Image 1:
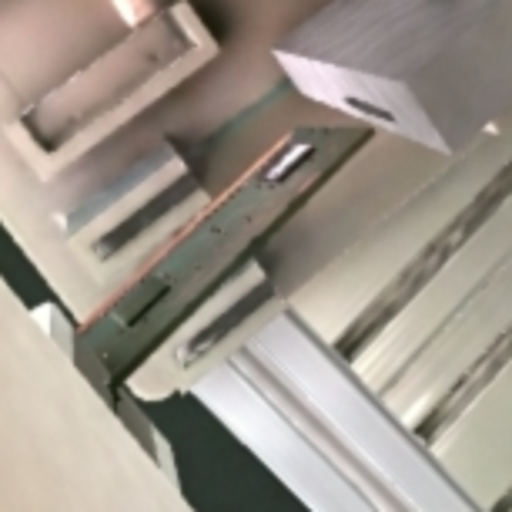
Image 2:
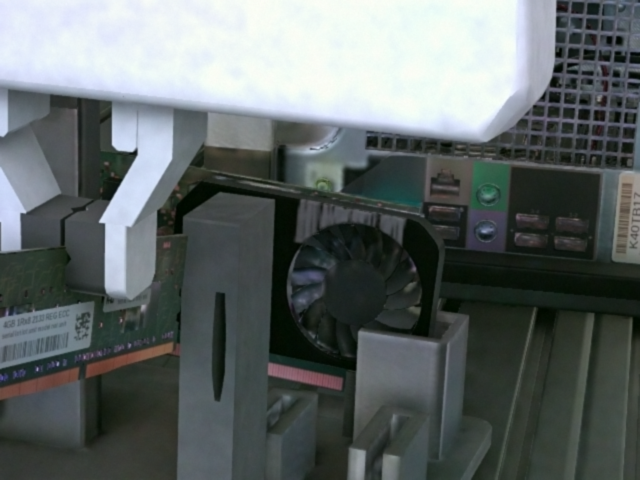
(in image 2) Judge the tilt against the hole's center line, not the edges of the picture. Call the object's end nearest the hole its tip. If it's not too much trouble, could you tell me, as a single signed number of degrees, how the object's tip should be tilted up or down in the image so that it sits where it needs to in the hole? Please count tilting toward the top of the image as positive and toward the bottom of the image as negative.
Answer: +14°
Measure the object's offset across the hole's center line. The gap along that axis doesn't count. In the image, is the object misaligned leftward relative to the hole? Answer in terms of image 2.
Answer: Yes
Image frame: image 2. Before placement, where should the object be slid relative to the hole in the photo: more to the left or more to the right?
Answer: It should be slid more to the right.
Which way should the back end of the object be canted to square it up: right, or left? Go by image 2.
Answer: It should be canted left.
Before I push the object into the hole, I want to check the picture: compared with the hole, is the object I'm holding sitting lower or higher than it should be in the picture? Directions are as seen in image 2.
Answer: higher
